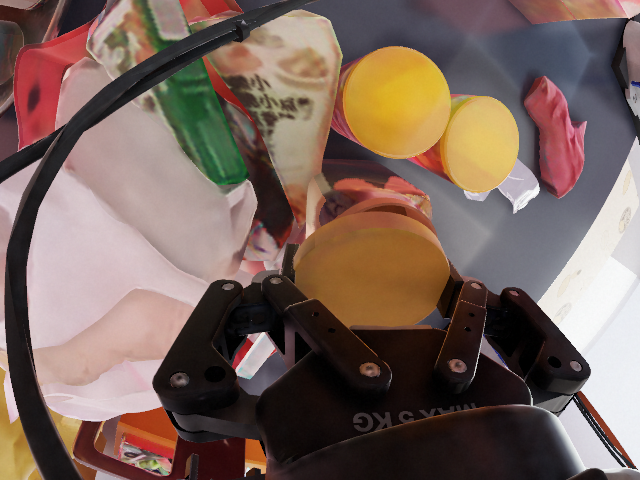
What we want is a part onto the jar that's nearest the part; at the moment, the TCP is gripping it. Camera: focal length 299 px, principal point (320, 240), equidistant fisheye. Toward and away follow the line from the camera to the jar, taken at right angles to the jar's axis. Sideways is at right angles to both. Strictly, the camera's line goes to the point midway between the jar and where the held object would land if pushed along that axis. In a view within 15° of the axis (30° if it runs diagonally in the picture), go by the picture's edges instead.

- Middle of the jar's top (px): (382, 262)
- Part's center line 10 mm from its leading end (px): (371, 292)
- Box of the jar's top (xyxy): [320, 202, 438, 311]
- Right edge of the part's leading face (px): (442, 249)
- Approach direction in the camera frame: [-0.14, -0.44, 0.89]
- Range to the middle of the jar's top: 17.6 cm
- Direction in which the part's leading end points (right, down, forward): [0.01, -0.62, 0.78]

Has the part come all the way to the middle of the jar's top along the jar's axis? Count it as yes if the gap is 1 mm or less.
No
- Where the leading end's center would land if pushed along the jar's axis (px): (358, 256)
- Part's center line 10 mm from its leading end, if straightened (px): (374, 288)
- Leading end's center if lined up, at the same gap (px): (395, 282)

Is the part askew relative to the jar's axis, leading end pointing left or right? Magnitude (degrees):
Right, 14°

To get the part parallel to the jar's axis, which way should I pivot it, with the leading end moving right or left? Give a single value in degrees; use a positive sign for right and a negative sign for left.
-14

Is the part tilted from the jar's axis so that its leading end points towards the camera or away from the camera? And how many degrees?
Towards, 6°

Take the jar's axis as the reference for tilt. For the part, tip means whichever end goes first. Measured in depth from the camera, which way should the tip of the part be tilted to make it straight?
Away from the camera

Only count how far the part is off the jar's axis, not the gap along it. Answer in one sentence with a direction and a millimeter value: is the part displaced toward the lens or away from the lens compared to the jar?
It is displaced 12 mm toward the lens.

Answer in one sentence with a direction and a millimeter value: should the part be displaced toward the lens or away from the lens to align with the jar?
It should be displaced 12 mm away from the lens.
